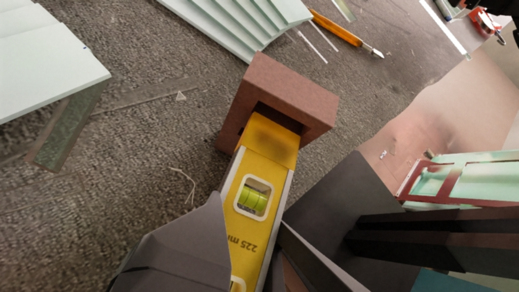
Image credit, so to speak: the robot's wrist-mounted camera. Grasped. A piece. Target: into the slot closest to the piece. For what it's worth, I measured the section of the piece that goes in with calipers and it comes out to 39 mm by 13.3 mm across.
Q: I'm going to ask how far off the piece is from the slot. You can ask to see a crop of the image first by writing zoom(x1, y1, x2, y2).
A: zoom(160, 52, 400, 292)
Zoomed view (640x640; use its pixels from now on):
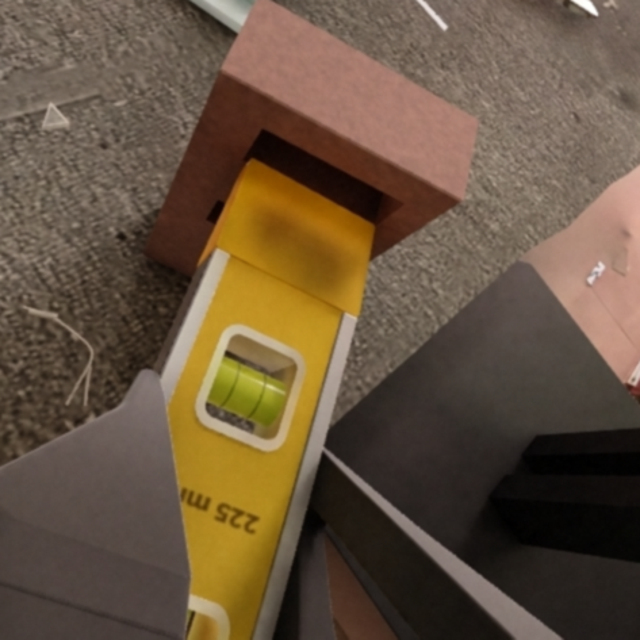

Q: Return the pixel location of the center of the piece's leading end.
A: [308, 197]

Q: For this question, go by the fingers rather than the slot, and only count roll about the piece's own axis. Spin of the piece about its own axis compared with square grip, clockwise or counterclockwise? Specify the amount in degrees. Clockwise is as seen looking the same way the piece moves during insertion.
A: 2° counterclockwise

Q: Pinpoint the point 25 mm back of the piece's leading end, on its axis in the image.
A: [281, 275]

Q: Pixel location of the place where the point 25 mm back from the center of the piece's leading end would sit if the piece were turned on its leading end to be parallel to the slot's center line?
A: [281, 275]

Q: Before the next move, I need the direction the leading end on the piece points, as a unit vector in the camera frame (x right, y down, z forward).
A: [0.31, -0.83, 0.46]

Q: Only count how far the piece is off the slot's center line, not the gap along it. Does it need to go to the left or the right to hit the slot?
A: right

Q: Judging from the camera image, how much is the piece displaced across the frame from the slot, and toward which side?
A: 1.9 mm toward the left

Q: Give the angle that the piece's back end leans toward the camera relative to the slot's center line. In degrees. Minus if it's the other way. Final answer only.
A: 0

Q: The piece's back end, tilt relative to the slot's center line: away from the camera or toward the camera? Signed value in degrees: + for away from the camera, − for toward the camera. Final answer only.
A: 0

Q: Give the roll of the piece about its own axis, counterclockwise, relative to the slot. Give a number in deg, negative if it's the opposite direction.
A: -2

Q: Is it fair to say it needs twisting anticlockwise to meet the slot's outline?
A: Yes

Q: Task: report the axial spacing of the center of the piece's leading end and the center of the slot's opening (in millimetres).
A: 1.4

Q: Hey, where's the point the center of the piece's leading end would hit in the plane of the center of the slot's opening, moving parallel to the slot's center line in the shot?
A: [310, 193]

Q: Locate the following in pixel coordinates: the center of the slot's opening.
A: [322, 181]

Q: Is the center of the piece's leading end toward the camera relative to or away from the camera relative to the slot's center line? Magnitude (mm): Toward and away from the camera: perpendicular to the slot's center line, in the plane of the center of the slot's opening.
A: 7.1 mm away

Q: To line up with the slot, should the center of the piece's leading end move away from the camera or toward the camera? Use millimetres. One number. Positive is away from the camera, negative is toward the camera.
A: -7.1

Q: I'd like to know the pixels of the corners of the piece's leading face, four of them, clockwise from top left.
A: [251, 156], [376, 224], [360, 235], [240, 170]
